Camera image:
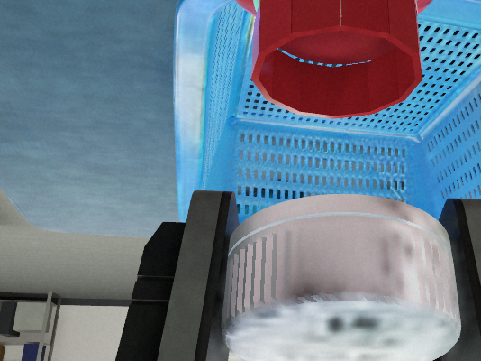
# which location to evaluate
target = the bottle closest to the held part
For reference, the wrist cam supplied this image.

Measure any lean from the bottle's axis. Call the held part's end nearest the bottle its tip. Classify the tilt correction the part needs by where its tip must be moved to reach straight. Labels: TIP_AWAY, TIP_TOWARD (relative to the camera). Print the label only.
TIP_TOWARD
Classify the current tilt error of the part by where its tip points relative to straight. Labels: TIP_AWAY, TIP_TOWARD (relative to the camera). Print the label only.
TIP_AWAY
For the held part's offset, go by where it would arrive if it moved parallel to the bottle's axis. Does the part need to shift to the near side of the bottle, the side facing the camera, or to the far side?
near
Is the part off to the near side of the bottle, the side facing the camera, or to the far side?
far
